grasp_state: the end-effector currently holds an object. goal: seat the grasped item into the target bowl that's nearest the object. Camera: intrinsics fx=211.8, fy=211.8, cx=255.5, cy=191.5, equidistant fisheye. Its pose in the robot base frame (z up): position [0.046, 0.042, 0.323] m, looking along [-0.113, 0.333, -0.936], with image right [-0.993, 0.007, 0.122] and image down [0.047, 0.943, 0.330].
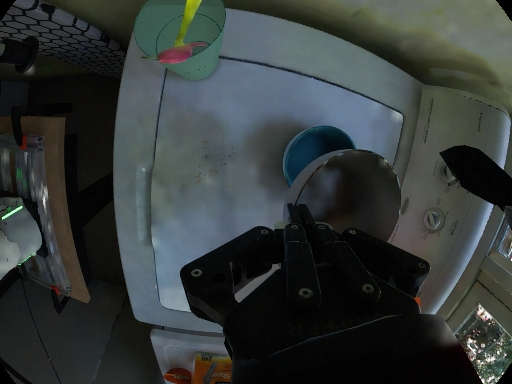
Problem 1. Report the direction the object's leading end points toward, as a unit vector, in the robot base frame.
[0.00, 0.07, -1.00]
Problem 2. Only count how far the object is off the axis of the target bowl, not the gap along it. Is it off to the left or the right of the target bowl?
left
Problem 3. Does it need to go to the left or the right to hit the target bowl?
right
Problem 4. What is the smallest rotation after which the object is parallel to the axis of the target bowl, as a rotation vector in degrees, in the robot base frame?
[-4, 0, 0]
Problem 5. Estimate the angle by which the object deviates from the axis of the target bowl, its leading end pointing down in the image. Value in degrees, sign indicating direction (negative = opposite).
3.9
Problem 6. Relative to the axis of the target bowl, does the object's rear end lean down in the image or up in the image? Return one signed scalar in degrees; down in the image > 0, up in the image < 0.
-3.9
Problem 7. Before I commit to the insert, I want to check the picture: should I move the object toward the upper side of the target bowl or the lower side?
Move it toward the upper side in the picture.
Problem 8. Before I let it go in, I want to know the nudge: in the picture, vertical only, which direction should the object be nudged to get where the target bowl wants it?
Up
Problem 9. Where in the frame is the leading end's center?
(325, 197)
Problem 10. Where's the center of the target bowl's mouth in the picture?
(324, 167)
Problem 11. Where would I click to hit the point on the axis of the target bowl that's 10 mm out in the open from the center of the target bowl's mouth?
(327, 169)
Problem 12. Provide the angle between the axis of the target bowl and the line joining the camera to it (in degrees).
28.4
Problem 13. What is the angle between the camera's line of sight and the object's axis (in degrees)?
30.9
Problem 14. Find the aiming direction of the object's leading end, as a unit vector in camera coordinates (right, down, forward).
[-0.12, -0.27, 0.96]
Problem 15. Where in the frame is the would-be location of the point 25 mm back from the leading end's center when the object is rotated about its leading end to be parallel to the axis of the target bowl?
(335, 206)
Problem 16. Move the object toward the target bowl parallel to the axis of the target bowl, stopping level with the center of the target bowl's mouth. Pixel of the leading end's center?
(305, 180)
